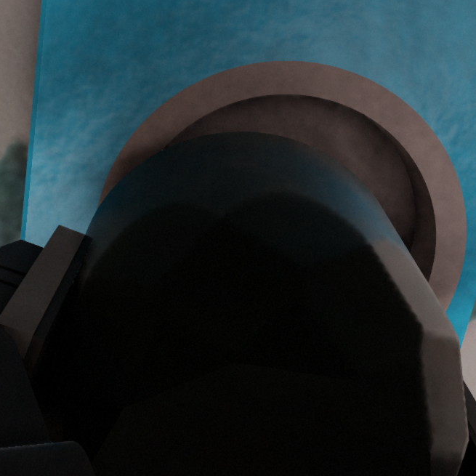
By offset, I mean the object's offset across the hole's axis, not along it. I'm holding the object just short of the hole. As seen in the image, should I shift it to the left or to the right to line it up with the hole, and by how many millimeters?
To the right, 11.8 mm

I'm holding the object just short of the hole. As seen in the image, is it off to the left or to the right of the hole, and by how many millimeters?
To the left, 11.8 mm

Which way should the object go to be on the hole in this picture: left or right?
right

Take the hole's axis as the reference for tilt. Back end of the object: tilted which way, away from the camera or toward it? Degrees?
Away from the camera, 2.7°

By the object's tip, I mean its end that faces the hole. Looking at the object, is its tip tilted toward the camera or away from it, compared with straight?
toward

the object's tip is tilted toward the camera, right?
yes

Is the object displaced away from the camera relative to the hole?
Yes

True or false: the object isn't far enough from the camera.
False
